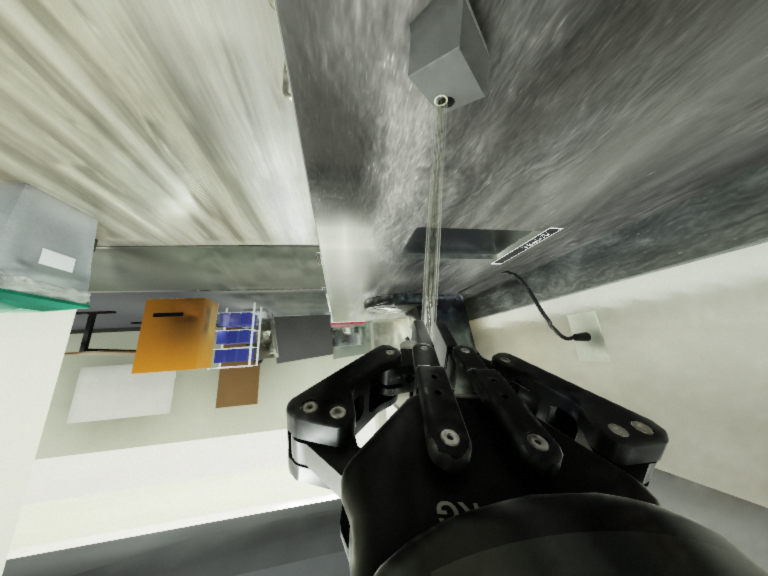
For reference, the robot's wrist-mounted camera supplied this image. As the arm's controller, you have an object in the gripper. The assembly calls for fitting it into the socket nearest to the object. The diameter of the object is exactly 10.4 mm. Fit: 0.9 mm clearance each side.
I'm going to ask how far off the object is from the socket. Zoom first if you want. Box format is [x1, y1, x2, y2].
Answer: [390, 60, 490, 160]
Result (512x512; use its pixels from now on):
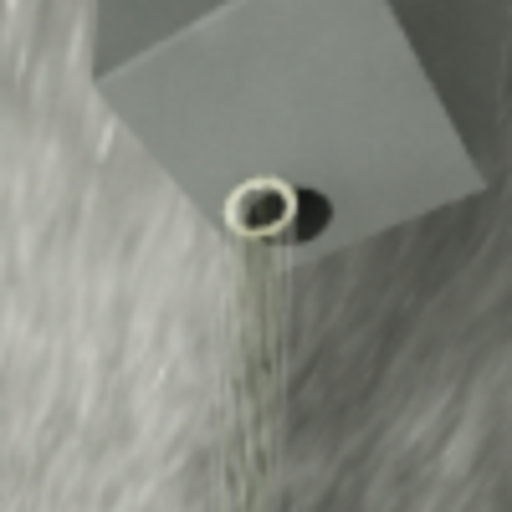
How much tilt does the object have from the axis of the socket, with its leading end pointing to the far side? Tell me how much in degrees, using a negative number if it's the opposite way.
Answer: 7
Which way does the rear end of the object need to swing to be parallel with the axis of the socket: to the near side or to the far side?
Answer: Far side
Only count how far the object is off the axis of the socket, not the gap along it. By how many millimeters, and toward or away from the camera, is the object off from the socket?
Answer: 3.8 mm toward the camera.
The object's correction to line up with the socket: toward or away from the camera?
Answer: Away
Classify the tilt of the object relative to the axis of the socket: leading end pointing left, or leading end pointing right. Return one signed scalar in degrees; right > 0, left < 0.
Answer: -1
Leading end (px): (260, 206)
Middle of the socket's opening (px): (289, 217)
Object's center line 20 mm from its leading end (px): (252, 340)
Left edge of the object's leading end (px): (223, 210)
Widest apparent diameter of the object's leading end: 76 px
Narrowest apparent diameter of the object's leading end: 58 px
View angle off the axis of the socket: 56°
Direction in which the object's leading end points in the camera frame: [0.06, -1.00, 0.05]
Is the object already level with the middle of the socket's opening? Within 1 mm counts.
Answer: Yes
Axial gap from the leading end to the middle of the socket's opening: 0.8 mm
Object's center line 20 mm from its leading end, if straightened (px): (249, 351)
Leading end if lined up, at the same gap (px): (289, 223)
